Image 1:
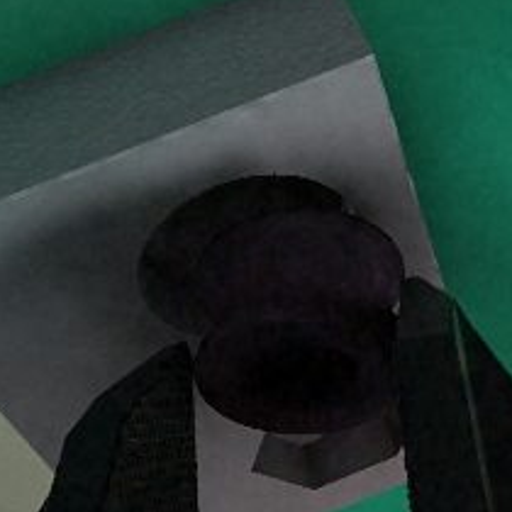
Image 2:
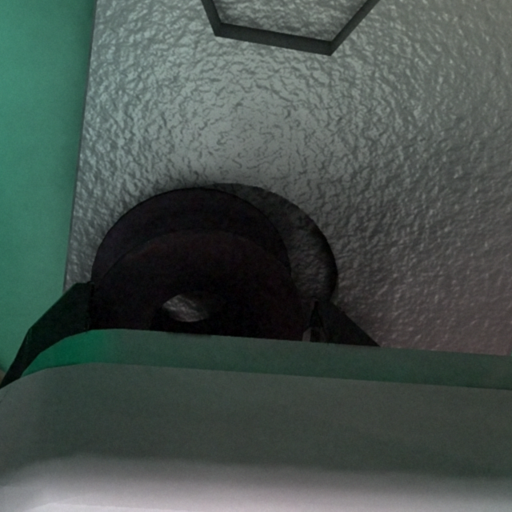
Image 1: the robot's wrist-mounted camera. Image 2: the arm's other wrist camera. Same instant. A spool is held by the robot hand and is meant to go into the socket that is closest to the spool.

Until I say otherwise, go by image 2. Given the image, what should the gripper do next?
Tilt the spool's back end 12° left, pivoting on its leading end. Shift the spool 6.5 mm right and 1.4 mm away from the camera. Then push it straight in.
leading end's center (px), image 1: (299, 277)
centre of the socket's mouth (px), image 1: (251, 260)
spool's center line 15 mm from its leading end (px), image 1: (305, 366)
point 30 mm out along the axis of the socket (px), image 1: (298, 433)
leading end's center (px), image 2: (190, 283)
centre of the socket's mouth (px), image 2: (230, 286)
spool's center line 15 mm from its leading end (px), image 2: (198, 329)
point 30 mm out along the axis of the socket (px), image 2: (210, 379)
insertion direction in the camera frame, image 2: [0.13, -0.36, 0.92]
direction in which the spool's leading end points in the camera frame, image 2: [-0.08, -0.39, 0.92]
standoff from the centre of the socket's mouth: 5.2 mm
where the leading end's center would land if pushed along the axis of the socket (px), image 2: (194, 269)
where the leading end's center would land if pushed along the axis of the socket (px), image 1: (291, 252)
